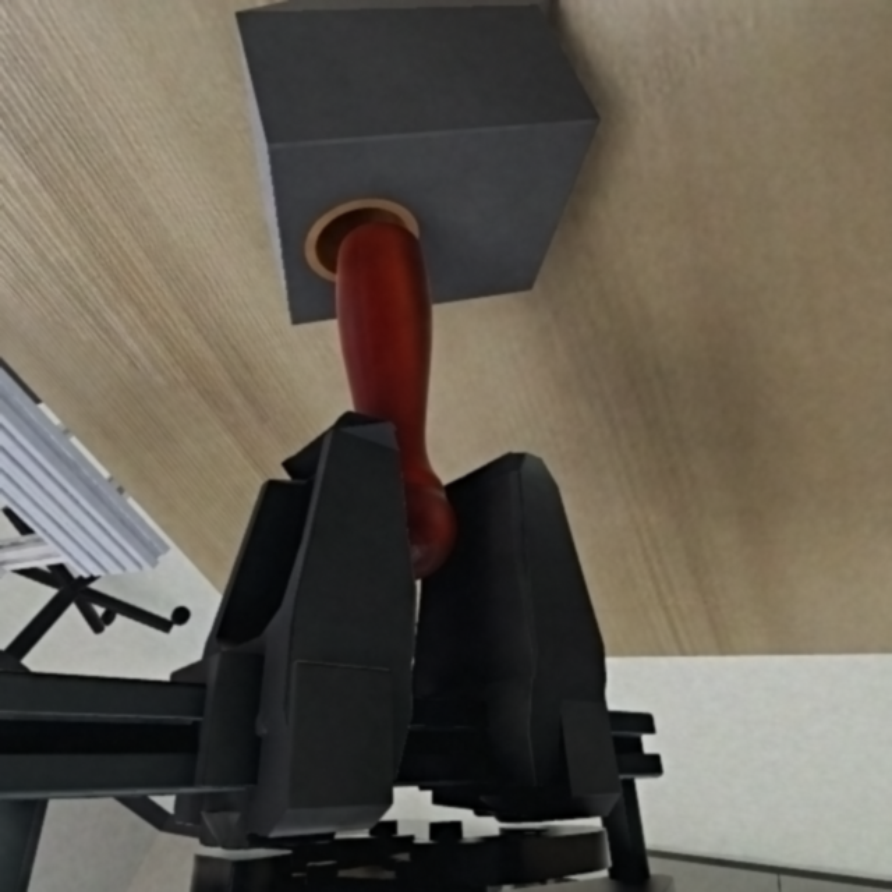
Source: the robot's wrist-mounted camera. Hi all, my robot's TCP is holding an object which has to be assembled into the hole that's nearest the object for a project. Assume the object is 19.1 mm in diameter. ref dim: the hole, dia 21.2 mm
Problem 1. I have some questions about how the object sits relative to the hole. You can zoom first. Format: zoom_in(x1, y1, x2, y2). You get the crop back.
zoom_in(180, 140, 570, 530)
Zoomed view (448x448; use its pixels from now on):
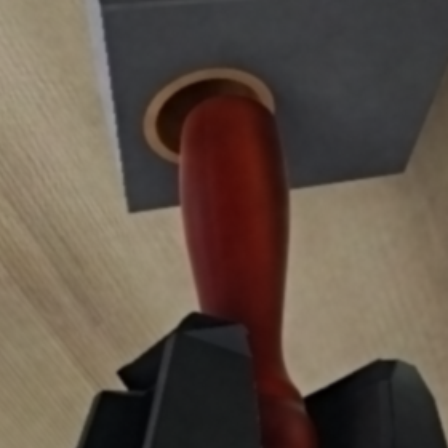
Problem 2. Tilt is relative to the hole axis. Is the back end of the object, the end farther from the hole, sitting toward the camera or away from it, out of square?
Toward the camera
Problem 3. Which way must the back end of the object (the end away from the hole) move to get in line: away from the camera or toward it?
Away from the camera
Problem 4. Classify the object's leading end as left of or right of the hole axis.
right
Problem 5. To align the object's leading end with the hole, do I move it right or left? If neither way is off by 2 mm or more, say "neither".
left
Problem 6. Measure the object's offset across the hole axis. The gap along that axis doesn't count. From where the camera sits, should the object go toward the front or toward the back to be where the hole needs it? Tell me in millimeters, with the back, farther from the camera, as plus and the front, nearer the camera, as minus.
+3.6 mm
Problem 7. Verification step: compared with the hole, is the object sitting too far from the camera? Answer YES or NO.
NO
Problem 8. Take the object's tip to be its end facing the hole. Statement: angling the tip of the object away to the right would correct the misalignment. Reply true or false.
false
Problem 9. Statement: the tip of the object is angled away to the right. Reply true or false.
true
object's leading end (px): (231, 132)
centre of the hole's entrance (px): (210, 120)
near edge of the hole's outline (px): (197, 81)
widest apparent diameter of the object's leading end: 98 px
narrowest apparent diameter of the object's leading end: 76 px
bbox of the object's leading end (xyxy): [181, 91, 279, 168]
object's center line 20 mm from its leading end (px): (236, 213)
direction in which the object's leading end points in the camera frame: [-0.10, -0.85, 0.52]
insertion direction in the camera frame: [-0.28, -0.88, 0.38]
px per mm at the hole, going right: 5.2
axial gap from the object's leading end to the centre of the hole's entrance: 7.1 mm
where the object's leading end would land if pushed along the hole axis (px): (222, 103)
